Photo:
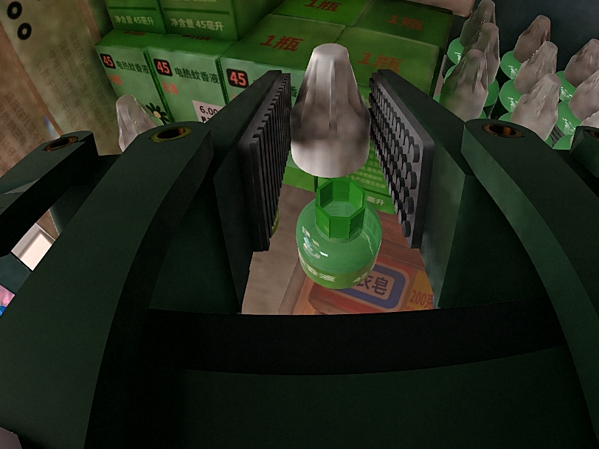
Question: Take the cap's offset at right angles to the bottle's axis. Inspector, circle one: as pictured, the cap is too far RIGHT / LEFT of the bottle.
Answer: Left
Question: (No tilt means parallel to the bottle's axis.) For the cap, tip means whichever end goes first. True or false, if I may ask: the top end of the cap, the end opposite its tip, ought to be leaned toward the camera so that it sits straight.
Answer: True
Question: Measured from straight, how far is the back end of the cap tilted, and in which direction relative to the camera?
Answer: 6°, away from the camera
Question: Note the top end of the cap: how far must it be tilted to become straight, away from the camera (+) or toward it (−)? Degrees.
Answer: -6°
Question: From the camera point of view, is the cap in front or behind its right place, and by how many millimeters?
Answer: Behind, 2.5 mm
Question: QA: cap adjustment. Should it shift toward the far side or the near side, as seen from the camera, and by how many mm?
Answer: Near side, 2.5 mm
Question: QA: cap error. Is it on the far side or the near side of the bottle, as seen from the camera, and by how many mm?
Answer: Far side, 2.5 mm
